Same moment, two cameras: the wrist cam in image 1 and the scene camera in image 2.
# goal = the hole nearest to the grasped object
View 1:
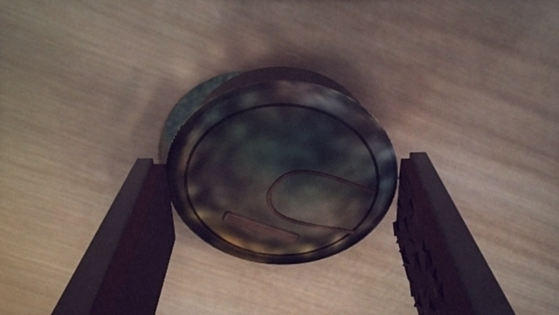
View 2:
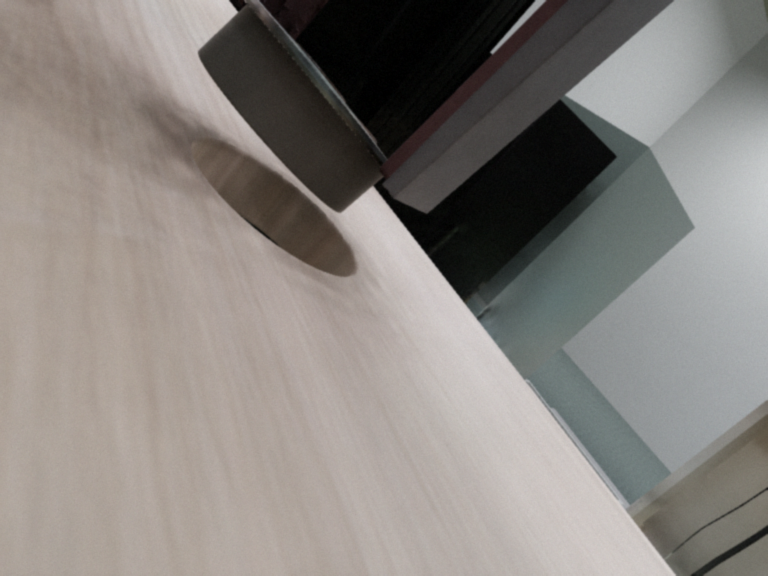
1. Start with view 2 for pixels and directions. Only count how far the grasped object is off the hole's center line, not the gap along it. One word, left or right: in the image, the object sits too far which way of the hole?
left
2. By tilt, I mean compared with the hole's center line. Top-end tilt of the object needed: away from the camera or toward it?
The top end needs tilting 5.6° toward the camera.
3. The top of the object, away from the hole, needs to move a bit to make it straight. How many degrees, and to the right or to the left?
9.2° to the left
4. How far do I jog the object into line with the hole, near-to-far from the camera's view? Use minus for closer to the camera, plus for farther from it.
+2 mm
